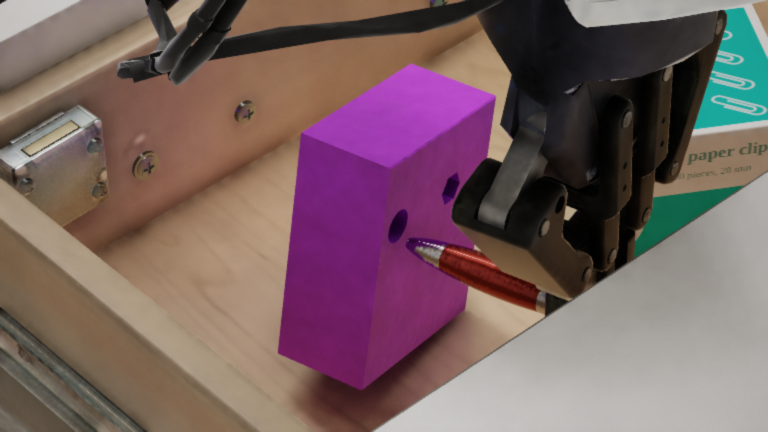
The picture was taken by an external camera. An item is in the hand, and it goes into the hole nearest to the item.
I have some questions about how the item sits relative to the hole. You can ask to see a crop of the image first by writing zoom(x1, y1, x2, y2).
zoom(350, 150, 510, 310)
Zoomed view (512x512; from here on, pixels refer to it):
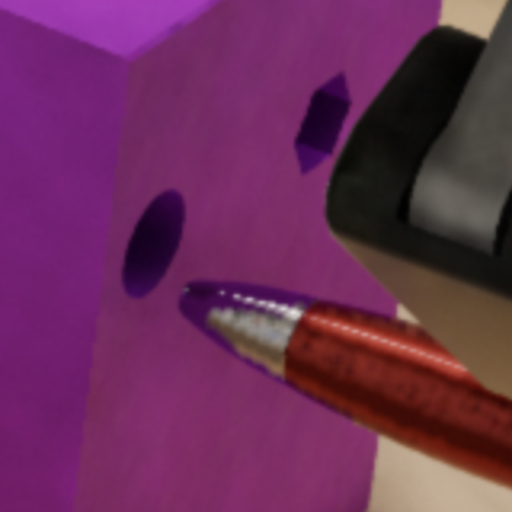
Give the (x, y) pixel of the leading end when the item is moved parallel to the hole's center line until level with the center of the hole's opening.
(149, 281)
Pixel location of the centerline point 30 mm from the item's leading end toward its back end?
(428, 392)
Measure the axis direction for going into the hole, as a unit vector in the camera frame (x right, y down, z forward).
[-0.84, -0.34, 0.42]
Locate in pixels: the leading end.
(185, 296)
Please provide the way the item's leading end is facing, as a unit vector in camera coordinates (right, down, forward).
[-0.84, -0.33, 0.43]
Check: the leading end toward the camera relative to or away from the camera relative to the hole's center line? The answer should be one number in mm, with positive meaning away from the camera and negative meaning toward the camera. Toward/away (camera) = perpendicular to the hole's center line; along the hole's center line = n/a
3
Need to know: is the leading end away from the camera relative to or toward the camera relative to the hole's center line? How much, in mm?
Away, 3 mm
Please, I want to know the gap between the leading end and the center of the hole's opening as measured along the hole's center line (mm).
5 mm
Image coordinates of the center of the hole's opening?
(153, 244)
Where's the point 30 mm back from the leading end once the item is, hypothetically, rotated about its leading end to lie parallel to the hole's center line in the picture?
(428, 396)
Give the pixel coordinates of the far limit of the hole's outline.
(175, 253)
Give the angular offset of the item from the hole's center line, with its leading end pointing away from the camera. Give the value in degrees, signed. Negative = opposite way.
1
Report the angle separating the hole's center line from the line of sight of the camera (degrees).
66°
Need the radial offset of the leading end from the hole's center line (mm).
5 mm
